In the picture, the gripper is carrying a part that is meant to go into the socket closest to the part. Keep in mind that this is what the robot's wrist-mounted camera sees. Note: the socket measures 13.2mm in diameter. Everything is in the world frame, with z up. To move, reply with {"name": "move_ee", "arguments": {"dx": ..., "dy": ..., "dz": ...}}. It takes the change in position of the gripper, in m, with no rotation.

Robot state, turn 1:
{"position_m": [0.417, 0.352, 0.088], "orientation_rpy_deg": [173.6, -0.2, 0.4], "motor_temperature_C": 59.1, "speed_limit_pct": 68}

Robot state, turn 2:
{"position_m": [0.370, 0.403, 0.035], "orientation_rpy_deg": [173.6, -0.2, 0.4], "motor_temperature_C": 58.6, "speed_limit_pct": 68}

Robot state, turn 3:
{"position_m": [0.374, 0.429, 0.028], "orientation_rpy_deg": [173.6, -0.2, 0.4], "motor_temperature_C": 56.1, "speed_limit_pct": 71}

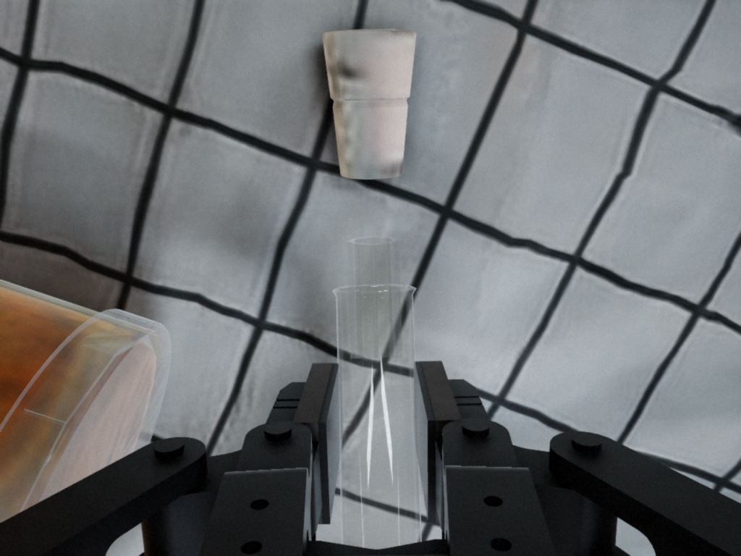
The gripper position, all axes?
[0.374, 0.429, 0.028]
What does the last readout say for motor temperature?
56.1 C
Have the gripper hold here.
{"name": "move_ee", "arguments": {"dx": 0.000, "dy": 0.000, "dz": 0.000}}
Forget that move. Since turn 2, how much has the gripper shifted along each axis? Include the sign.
[0.004, 0.026, -0.007]
